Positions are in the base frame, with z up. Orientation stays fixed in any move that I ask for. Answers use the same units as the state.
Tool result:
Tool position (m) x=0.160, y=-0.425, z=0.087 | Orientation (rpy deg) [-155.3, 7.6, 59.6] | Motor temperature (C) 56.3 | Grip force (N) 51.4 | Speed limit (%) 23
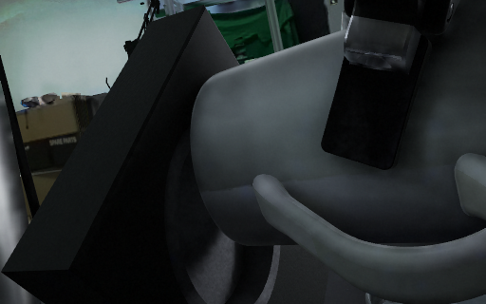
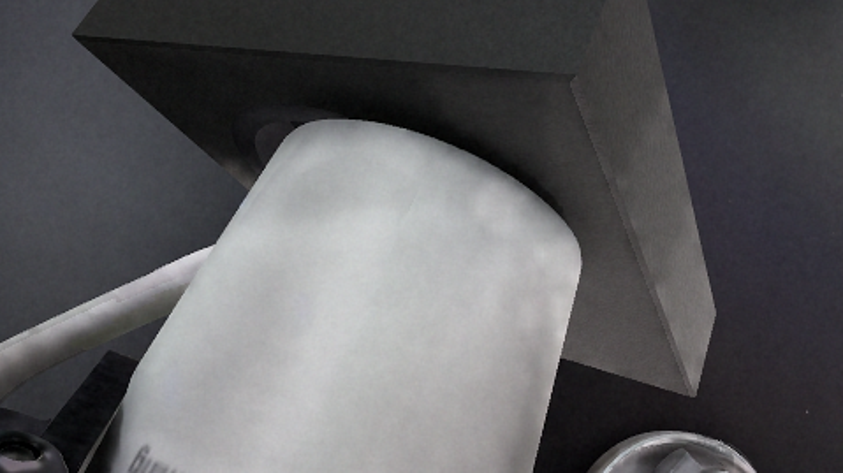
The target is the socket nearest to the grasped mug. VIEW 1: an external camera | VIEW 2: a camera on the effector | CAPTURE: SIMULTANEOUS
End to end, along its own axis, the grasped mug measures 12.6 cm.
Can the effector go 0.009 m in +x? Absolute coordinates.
x=0.169, y=-0.425, z=0.087
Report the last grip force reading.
51.4 N
